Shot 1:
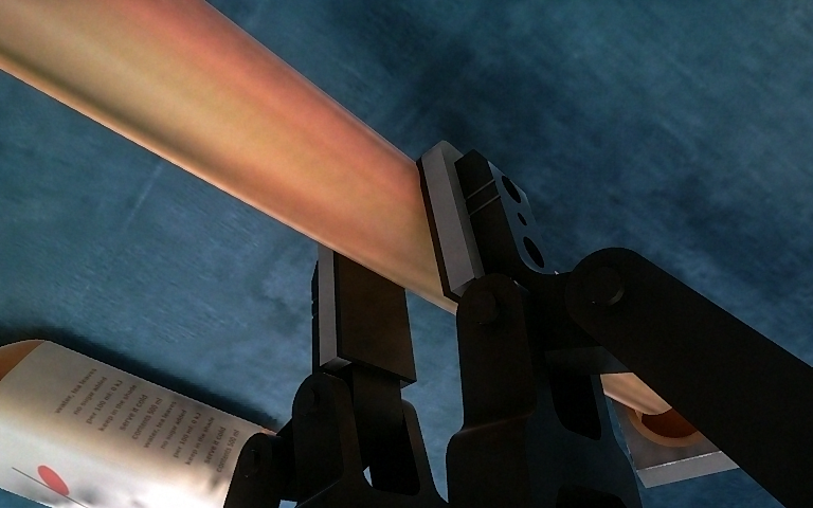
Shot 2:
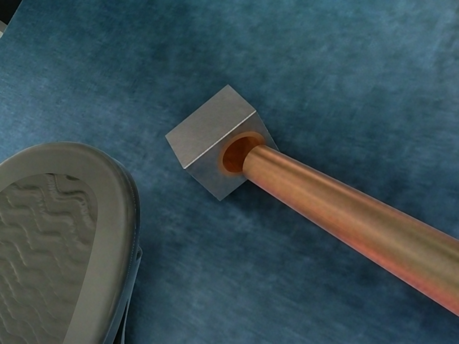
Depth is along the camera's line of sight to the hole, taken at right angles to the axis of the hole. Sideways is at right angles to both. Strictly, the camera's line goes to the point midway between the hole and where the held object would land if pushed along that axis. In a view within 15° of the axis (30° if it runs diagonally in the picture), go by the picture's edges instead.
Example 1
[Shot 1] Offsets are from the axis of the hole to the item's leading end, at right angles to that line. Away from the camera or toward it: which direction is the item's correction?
Toward the camera.
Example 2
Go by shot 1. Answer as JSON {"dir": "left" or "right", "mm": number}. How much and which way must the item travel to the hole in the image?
{"dir": "right", "mm": 4.9}
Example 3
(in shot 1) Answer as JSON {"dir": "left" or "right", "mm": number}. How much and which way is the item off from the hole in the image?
{"dir": "left", "mm": 4.9}
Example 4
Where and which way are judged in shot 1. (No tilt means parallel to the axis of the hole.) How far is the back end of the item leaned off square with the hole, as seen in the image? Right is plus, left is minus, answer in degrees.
-16°
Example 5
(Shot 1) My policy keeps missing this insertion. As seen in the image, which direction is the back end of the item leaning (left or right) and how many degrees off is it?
Left, 16 degrees
